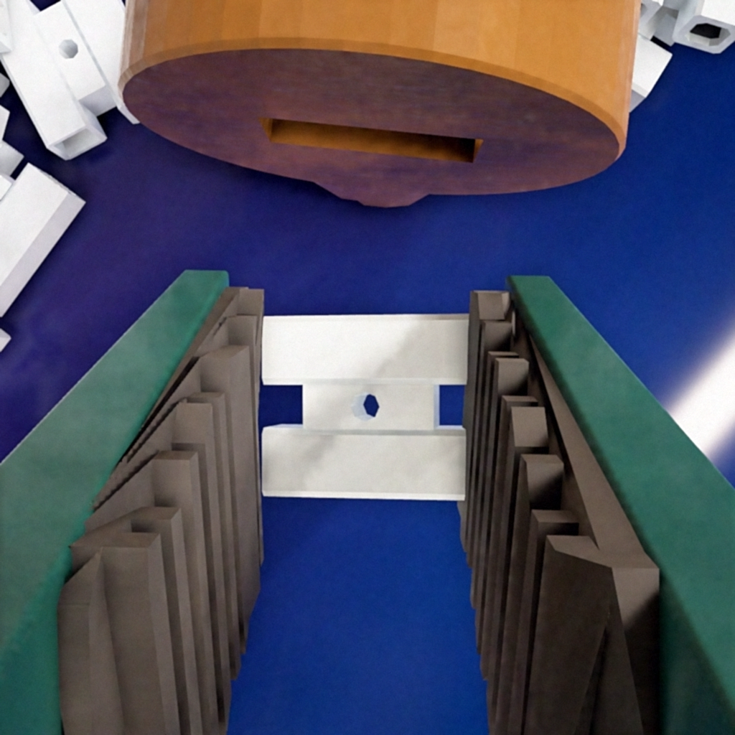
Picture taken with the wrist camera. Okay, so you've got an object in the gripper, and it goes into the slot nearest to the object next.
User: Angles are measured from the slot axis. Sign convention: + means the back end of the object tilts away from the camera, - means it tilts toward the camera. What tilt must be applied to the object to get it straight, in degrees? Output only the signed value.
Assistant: +2
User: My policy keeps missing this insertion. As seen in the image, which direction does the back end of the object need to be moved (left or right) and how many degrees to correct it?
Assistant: Left, 6 degrees
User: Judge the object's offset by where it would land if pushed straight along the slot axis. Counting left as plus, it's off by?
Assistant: -1.9 mm
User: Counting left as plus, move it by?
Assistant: 1.9 mm
